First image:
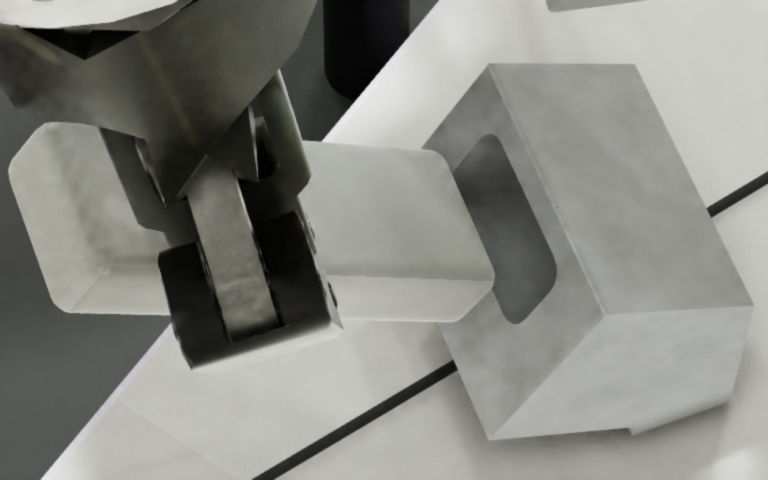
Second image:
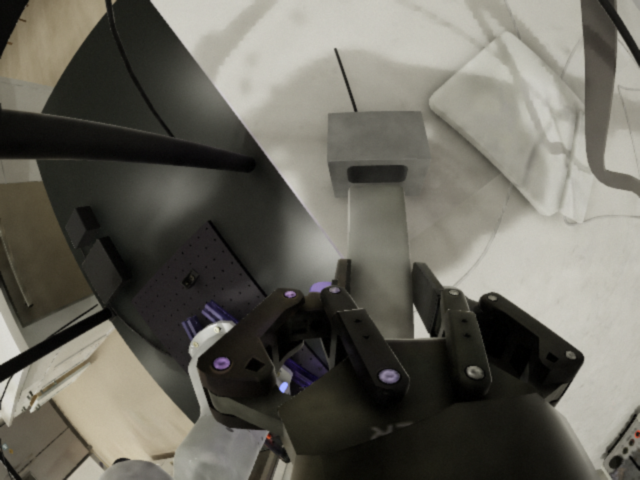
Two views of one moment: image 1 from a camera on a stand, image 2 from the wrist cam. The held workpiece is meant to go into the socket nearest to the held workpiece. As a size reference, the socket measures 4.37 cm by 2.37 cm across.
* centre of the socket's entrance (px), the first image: (502, 228)
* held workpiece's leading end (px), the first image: (453, 236)
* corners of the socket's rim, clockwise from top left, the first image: (492, 123), (563, 277), (512, 333), (444, 182)
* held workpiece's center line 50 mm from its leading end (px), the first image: (287, 228)
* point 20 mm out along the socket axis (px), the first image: (434, 231)
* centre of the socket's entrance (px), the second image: (377, 174)
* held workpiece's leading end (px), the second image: (375, 190)
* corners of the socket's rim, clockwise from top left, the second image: (346, 166), (408, 164), (405, 182), (348, 183)
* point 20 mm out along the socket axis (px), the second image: (378, 198)
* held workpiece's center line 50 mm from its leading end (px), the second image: (378, 254)
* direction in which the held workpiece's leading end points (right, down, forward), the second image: [0.06, -0.90, 0.43]
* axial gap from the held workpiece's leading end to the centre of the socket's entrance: 10.6 mm
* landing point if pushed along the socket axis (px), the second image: (375, 177)
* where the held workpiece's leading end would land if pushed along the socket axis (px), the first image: (489, 235)
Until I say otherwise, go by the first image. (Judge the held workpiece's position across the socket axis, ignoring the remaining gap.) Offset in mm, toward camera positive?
-4.9 mm
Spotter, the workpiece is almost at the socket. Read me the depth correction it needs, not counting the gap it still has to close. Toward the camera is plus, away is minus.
+4.9 mm
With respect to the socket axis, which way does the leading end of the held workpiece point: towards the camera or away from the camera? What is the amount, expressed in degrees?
away, 4.7°
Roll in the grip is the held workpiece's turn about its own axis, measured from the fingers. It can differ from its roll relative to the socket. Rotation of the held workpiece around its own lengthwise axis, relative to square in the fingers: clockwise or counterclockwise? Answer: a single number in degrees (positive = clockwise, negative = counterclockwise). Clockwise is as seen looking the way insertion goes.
-6.9
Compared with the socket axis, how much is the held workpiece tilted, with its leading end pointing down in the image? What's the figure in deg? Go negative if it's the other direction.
3.8
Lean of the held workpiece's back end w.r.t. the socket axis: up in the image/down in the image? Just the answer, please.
up
